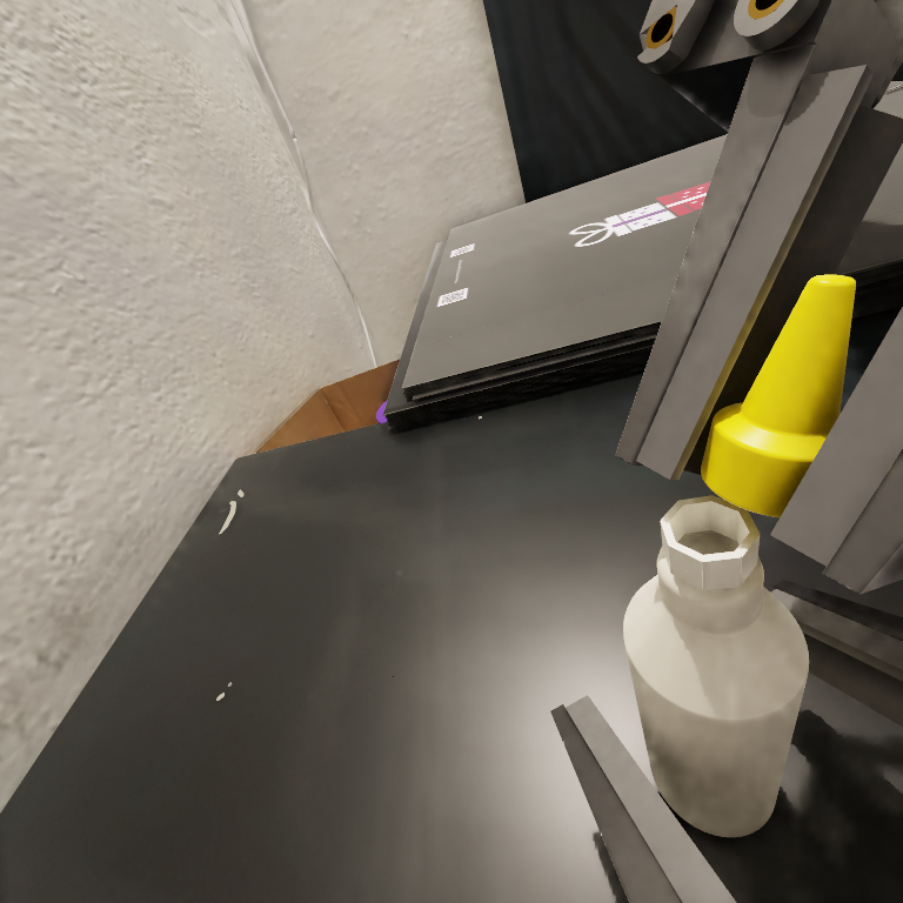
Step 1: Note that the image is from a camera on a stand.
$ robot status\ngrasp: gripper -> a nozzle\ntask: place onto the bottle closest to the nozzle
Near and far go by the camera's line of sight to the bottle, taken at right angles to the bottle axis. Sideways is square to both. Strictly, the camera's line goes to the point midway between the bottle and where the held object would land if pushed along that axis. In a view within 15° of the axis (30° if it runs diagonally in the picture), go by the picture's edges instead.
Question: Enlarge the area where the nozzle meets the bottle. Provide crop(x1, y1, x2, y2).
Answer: crop(433, 120, 903, 590)
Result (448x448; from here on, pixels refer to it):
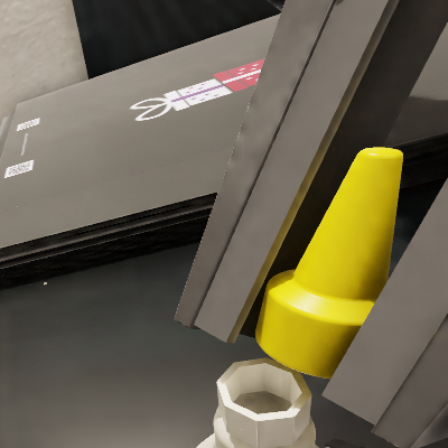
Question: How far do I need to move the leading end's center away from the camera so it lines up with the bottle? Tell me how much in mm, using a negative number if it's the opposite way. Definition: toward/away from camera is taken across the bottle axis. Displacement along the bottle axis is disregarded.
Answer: -7
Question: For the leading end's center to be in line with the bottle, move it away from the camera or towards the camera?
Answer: towards
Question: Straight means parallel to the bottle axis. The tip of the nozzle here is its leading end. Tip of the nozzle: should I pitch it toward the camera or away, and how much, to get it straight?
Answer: Away, 13°
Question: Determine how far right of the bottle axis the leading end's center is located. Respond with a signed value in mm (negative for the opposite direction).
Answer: +8
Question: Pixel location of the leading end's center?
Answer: [315, 347]
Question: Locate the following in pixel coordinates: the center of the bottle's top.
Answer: [261, 387]
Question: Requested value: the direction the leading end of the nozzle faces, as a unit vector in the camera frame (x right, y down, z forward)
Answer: [0.06, 0.86, 0.50]
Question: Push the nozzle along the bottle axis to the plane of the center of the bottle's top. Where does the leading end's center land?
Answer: [314, 364]
